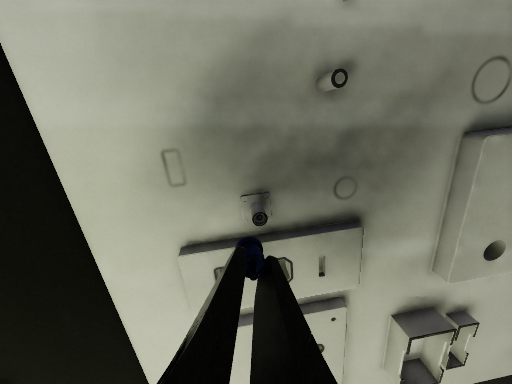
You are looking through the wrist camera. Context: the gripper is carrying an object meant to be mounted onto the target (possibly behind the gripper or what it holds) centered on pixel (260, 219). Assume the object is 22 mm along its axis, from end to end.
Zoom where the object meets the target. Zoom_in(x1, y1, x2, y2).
zoom_in(170, 180, 280, 290)
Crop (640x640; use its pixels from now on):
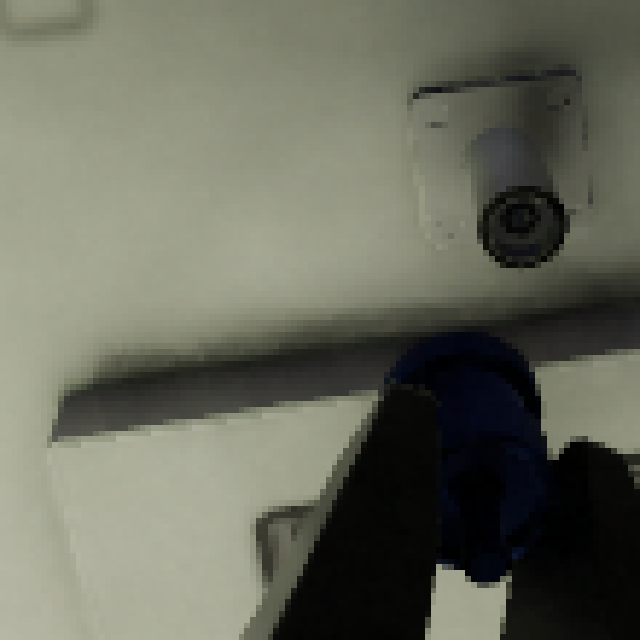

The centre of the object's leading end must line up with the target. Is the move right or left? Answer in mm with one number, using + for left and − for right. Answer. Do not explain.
-9.2

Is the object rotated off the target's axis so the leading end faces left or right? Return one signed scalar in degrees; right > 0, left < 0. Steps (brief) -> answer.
Leading end at [458, 398]
20 mm back along its center line: [485, 551]
If it were straight, that would be at [482, 552]
The difference has a component of 3.0 px right
At about 13.38 px/mm, that's 3.0 / 13.38 = 0.2 mm
Its tail end leans asin(0.2 / 20) = 1° that way, so its leading end points left
Answer: -1

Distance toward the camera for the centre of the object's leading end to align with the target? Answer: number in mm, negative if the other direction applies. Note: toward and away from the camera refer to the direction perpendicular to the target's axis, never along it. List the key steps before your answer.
Leading end at [458, 398], target at [524, 229]
Gap along the axis ≈ 6.8 mm
Pushed straight on, it lands at [452, 357]
Its miss has a component of 107.7 px away from the camera
Scale that way ≈ 9.35 px/mm
Offset = 107.7 / 9.35 = 11.5 mm
Answer: 11.5
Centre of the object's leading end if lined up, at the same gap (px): [534, 265]
